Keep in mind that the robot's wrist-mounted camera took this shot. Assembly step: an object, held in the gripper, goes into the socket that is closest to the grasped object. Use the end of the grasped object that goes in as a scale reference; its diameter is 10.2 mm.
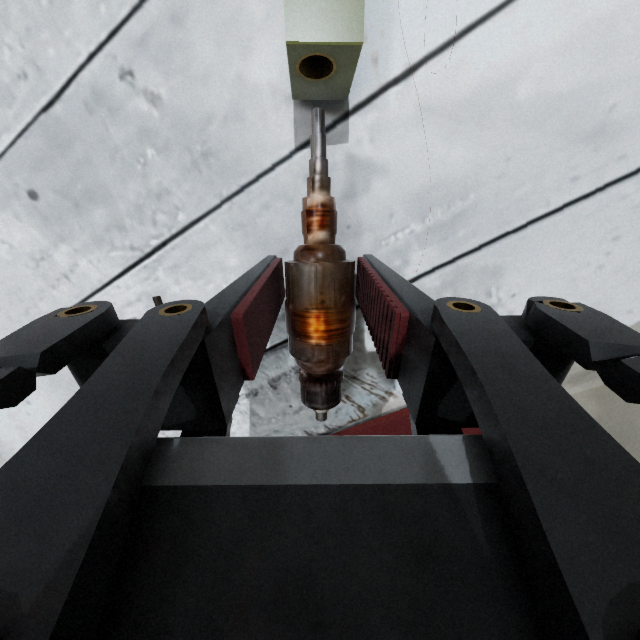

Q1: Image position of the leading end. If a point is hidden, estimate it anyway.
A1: (318, 110)
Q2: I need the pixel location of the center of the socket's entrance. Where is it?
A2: (316, 67)
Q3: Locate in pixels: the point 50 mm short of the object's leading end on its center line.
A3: (319, 240)
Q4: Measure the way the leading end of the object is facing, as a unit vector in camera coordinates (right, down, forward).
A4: [-0.01, -0.96, -0.30]
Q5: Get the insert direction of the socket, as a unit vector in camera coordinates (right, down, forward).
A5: [-0.02, -0.95, -0.31]
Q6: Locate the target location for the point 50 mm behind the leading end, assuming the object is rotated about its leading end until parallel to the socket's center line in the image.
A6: (320, 240)
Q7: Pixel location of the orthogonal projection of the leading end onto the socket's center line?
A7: (317, 118)
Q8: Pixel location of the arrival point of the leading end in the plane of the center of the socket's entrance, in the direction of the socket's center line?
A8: (317, 55)
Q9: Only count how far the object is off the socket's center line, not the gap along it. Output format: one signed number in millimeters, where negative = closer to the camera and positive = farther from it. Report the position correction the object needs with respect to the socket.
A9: 7
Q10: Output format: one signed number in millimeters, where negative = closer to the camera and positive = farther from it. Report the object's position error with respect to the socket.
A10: -7
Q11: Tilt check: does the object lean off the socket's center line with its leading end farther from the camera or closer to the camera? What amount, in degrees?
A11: Farther, 1.1 deg
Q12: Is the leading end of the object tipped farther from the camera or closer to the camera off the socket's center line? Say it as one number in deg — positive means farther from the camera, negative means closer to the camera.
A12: 1.1
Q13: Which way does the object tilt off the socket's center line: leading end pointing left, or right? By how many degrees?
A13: Right, 0.5 deg
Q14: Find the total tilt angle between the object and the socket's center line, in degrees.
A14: 1.2 deg
